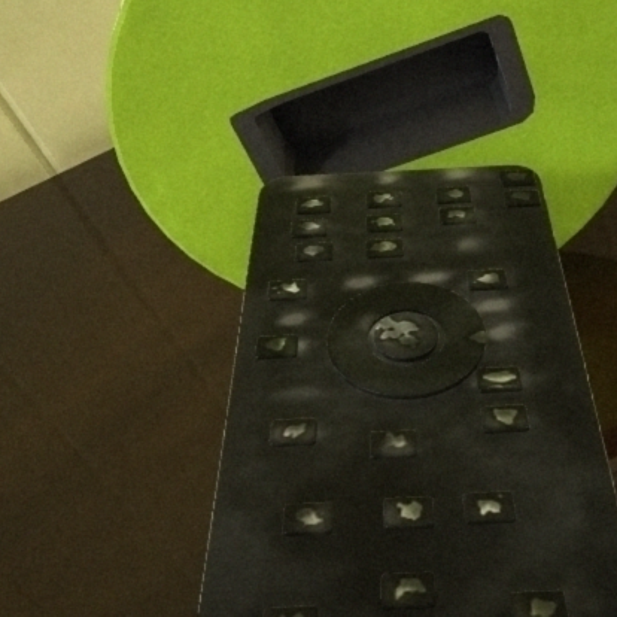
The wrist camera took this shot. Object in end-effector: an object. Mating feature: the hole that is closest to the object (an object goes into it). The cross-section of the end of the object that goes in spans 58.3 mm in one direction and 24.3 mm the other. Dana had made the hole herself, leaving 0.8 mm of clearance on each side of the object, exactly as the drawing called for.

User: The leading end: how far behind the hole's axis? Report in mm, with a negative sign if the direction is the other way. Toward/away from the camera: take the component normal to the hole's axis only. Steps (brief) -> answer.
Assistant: Leading end at [400, 209], hole at [386, 115]
Gap along the axis ≈ 36.4 mm
Pushed straight in, it lands at [385, 120]
Its miss has a component of 5.1 px away from the viewer
Scale that way ≈ 3.47 px/mm
Offset = 5.1 / 3.47 = 1.5 mm
=> 1.5

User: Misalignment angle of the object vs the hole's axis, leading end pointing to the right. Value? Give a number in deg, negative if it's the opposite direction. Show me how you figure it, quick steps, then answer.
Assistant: Leading end at [400, 209]
50 mm back along its center line: [408, 384]
If it were straight, that would be at [431, 381]
The difference has a component of 22.4 px to the left
At about 5.71 px/mm, that's 22.4 / 5.71 = 3.9 mm
Its tail end leans asin(3.9 / 50) = 4° that way, so its leading end points to the right
=> 4

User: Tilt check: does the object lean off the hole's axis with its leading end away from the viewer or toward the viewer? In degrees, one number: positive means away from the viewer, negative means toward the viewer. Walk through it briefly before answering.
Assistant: Leading end at [400, 209]
50 mm back along its center line: [408, 384]
If it were straight, that would be at [431, 381]
The difference has a component of 0.1 px toward the viewer
At about 3.93 px/mm, that's 0.1 / 3.93 = 0.0 mm
Its tail end leans asin(0.0 / 50) = 0° that way
=> 0

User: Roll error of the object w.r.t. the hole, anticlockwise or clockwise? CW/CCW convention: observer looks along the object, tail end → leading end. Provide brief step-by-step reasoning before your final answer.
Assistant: Across its leading end, its midline runs from [275, 216] to [526, 203]
Matched to the hole, that would run from [285, 243] to [522, 174]
So it's rolled about 17° clockwise
=> clockwise
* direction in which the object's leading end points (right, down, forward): [-0.02, -0.60, 0.80]
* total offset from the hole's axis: 1.6 mm
